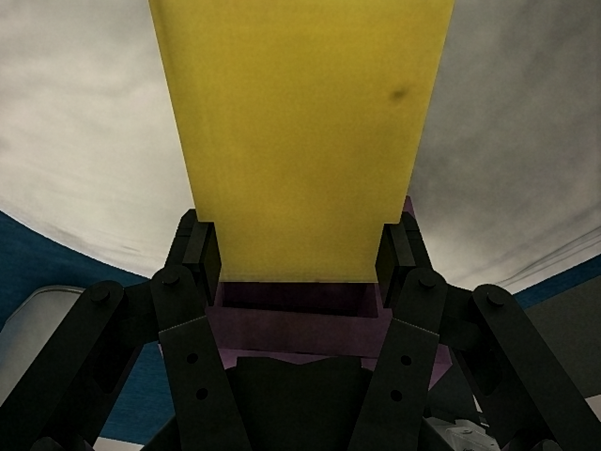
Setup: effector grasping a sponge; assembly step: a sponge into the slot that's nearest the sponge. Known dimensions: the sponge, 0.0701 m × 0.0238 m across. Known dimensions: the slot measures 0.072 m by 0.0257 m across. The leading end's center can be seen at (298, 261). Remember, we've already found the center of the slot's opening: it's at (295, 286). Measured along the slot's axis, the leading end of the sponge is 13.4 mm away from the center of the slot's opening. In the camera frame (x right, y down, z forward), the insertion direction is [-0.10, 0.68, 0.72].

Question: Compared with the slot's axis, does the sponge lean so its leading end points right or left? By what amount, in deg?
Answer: 5° right

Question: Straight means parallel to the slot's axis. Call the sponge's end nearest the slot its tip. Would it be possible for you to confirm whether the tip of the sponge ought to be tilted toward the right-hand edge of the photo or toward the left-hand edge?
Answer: It ought to be tilted toward the left-hand edge.

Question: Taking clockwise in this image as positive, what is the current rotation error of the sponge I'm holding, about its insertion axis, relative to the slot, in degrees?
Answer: -2°

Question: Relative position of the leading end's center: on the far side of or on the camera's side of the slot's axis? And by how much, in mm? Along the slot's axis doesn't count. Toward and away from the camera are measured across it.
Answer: 3.9 mm to the far side

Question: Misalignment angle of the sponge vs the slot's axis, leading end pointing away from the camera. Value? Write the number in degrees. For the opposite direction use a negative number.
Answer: -4

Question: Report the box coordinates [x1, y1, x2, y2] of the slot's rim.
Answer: [208, 257, 378, 318]

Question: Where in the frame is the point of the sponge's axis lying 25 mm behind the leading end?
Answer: (298, 217)

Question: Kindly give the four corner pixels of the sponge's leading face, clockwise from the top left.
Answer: (220, 241), (376, 241), (385, 283), (211, 283)

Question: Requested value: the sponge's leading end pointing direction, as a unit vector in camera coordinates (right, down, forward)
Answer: [-0.01, 0.74, 0.68]

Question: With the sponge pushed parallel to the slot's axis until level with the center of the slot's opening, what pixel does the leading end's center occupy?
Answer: (295, 279)
